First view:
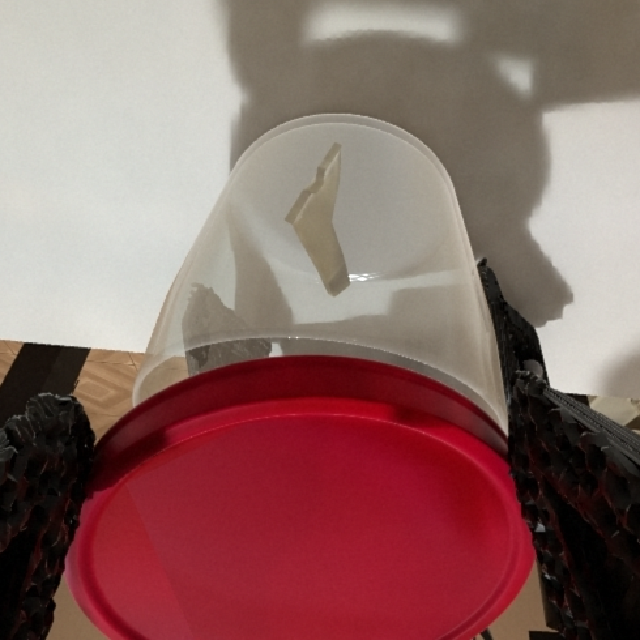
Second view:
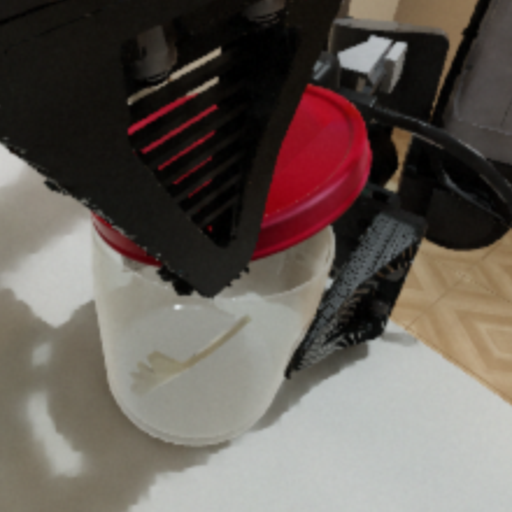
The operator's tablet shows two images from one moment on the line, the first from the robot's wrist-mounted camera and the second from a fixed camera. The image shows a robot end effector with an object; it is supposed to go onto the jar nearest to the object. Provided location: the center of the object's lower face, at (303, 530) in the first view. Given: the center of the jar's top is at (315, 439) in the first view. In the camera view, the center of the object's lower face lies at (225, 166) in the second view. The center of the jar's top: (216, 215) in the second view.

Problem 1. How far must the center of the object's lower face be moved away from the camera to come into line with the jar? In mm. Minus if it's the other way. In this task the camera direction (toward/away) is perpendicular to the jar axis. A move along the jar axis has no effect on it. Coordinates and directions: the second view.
0
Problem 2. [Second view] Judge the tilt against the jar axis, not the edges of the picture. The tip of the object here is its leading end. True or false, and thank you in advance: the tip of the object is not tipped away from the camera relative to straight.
False
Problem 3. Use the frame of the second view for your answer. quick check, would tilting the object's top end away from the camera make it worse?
no
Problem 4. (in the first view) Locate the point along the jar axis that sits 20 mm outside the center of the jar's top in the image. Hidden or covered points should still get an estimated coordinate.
(306, 525)
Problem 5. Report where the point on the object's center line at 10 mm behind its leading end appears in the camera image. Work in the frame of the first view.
(305, 574)
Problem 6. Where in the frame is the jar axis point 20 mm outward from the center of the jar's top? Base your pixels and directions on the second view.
(223, 168)
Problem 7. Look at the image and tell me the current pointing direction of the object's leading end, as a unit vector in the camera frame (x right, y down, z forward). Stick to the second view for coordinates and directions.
[0.22, 0.78, 0.58]
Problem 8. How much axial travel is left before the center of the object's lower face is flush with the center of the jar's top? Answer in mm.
21 mm
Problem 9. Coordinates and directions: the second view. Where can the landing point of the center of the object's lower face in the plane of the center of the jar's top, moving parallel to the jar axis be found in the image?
(217, 215)
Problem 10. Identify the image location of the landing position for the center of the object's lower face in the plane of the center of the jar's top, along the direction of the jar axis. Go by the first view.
(313, 439)
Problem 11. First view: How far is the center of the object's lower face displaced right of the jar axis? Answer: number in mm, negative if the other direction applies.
0
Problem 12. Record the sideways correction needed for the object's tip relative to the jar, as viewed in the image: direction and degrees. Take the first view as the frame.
Right, 7°
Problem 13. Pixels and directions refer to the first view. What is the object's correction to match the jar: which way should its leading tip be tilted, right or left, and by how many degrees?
Right, 7 degrees
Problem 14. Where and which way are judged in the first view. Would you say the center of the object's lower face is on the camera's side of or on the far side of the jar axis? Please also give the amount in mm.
0 mm
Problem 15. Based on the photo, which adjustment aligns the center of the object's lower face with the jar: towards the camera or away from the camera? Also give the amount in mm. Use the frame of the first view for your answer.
0 mm
